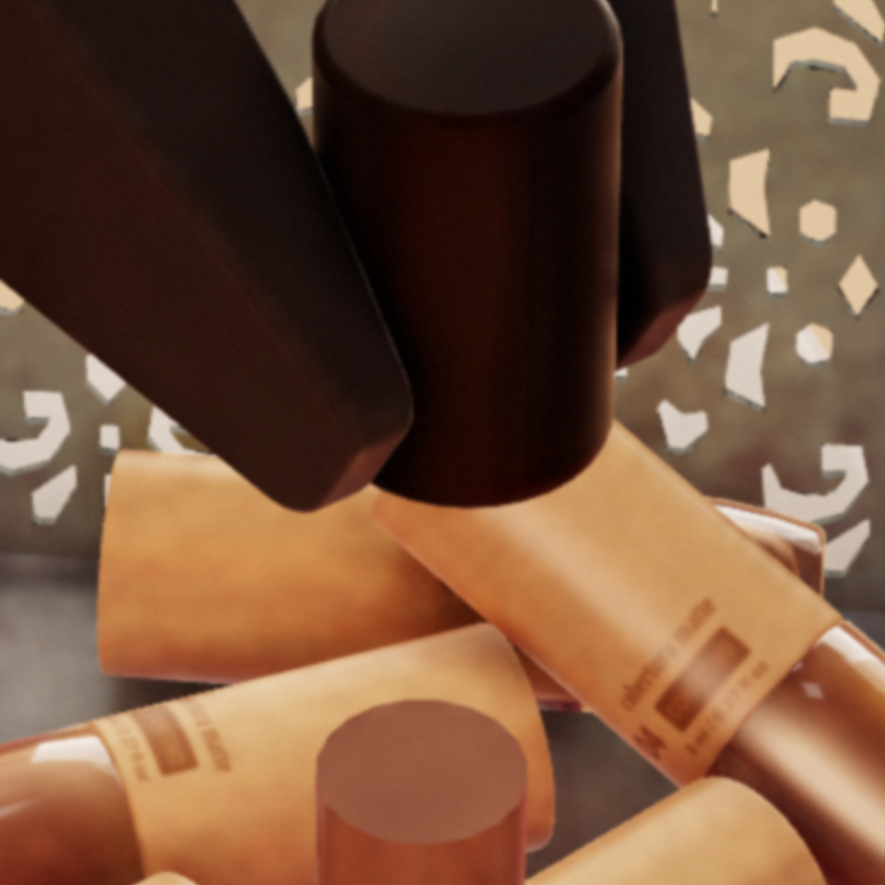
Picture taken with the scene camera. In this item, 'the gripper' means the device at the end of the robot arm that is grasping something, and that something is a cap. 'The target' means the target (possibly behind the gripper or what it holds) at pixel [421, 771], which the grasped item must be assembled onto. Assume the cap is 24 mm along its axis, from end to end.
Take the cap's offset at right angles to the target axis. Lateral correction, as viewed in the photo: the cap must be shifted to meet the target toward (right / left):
Left

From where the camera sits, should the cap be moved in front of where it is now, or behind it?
in front

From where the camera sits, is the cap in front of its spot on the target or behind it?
behind
